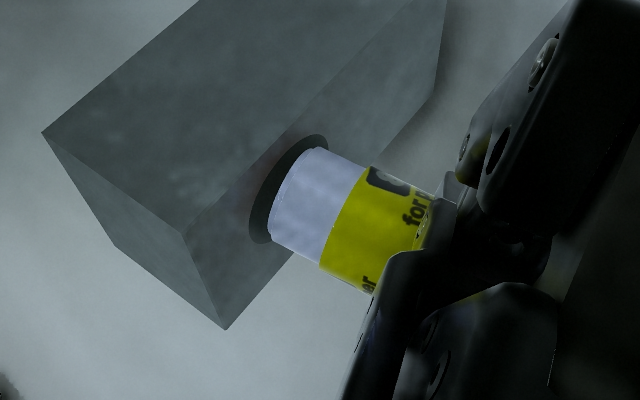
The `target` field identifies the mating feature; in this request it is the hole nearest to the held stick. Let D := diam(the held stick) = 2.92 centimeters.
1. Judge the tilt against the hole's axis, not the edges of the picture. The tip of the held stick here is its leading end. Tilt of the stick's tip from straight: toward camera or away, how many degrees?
Toward, 10.4°

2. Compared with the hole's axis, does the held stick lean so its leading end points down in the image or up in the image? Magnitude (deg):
6.0° down

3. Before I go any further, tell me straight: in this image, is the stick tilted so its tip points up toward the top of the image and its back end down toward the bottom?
No

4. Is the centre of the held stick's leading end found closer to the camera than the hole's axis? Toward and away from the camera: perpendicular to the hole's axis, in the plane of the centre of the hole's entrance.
yes

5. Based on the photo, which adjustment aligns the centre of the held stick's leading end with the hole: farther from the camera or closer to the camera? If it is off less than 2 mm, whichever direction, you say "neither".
farther
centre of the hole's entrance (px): (290, 190)
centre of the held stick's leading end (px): (289, 190)
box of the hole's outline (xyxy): [248, 134, 328, 243]
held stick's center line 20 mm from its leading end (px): (359, 225)
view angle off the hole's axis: 66.9°
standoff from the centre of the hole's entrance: 4.1 mm
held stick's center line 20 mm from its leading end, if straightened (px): (353, 231)
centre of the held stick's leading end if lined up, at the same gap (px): (302, 197)
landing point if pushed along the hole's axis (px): (277, 182)
